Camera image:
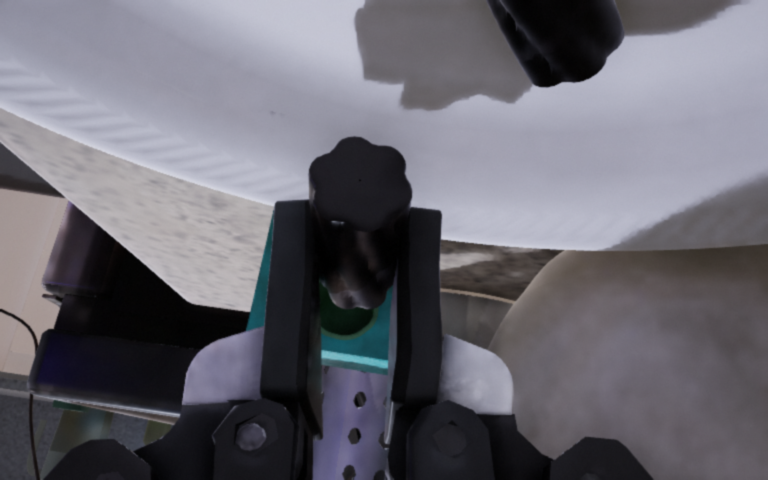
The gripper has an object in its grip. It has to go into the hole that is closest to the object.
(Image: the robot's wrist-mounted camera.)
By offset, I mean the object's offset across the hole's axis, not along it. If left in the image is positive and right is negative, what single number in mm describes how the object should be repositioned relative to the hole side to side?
+4.5 mm

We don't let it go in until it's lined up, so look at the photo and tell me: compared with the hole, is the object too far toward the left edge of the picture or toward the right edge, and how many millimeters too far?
Toward the right edge, 4.5 mm

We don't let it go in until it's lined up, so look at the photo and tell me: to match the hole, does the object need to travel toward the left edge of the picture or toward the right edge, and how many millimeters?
Toward the left edge, 4.5 mm

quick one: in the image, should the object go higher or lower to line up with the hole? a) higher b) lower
a

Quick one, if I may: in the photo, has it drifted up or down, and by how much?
Down, 3.8 mm

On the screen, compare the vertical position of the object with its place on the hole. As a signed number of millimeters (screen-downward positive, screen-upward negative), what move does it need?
-3.8 mm

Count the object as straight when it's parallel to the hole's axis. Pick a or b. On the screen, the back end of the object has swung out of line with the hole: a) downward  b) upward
b

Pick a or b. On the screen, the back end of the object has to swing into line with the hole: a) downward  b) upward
a
